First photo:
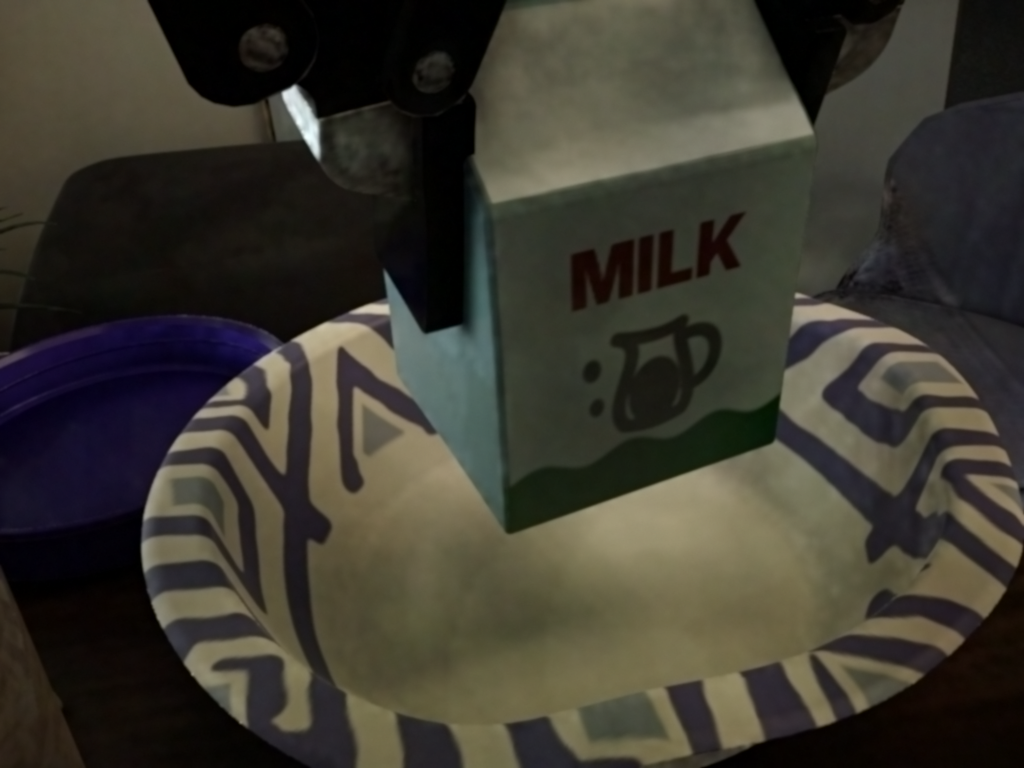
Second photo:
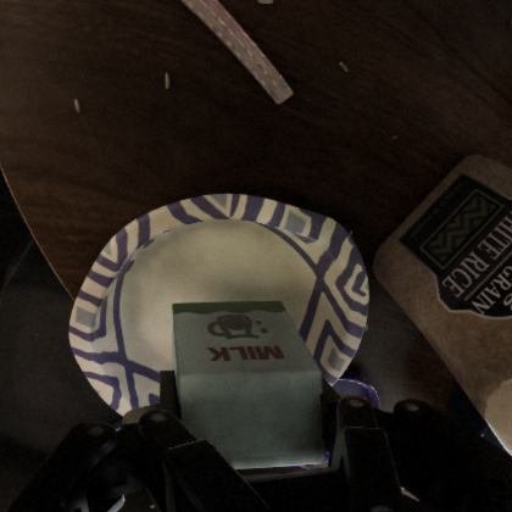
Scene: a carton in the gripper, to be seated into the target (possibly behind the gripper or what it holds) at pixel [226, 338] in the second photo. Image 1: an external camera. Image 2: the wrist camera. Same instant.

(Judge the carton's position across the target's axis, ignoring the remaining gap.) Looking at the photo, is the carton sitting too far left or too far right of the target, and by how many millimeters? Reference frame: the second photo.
Too far left, 2.4 mm
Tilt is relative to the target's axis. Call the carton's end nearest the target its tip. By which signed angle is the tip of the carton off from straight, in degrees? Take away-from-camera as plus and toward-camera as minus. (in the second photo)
+4.3°
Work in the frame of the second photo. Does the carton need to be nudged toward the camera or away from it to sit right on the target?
Toward it
